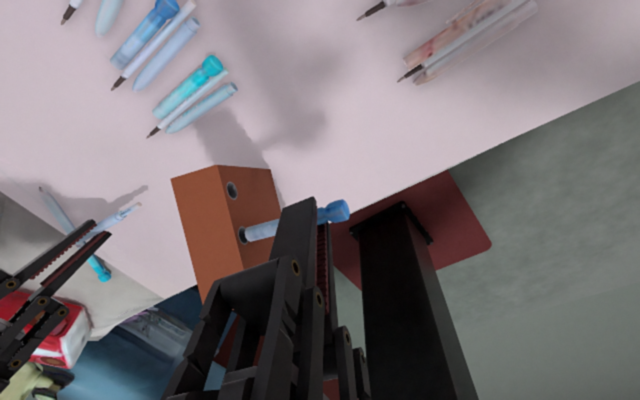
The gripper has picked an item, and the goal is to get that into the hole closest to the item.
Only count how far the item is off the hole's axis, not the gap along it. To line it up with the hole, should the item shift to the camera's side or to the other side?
the other side
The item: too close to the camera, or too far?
Too close
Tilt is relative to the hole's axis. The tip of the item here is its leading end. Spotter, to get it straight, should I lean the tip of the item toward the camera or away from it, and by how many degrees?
Toward the camera, 8°
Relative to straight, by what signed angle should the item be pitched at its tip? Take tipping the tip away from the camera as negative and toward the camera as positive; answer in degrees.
+8°
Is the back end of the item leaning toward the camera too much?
Yes
